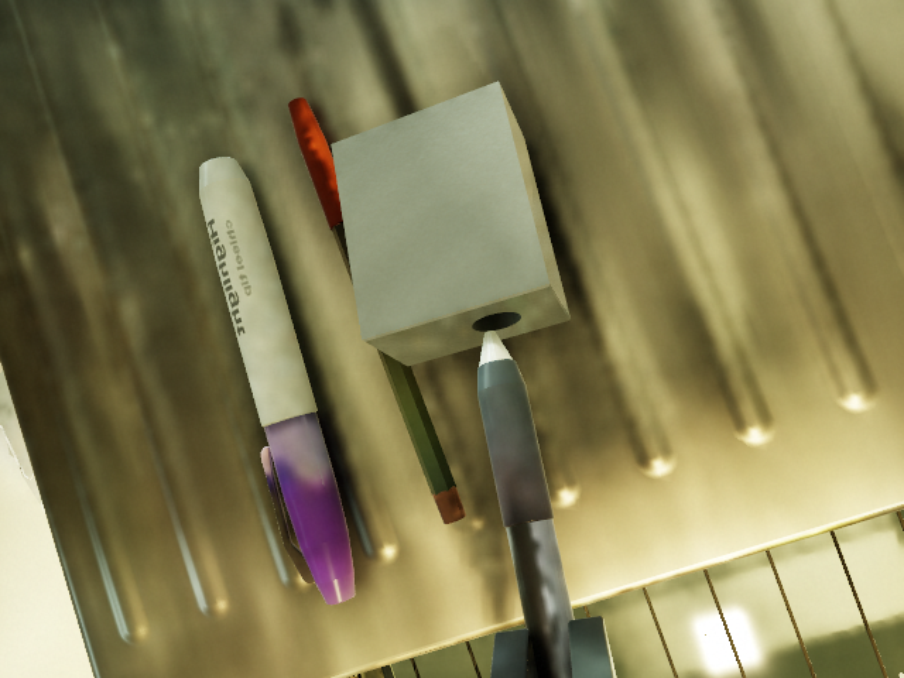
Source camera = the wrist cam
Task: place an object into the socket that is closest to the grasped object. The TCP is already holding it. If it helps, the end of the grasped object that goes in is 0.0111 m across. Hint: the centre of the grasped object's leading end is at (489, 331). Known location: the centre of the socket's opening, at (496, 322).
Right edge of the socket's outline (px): (521, 316)
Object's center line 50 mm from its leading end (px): (535, 552)
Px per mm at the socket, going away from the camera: 1.4
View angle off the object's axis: 73°
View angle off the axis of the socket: 71°
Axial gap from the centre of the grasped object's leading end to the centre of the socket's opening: 3.9 mm
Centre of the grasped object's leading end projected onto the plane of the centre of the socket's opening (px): (486, 316)
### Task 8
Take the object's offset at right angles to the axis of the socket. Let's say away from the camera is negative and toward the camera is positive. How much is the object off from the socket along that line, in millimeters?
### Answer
+5.4 mm
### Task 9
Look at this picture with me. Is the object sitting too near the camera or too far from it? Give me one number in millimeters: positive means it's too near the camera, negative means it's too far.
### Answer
+5.4 mm
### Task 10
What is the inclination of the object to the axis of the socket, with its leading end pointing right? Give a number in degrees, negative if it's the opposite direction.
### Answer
1
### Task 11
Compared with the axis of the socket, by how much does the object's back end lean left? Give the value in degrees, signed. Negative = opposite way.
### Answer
1
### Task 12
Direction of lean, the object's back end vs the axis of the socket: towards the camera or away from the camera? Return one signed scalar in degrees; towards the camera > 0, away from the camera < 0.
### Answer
-1
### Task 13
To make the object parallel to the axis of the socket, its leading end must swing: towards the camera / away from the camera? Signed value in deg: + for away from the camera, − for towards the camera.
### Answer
1
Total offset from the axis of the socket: 5.8 mm
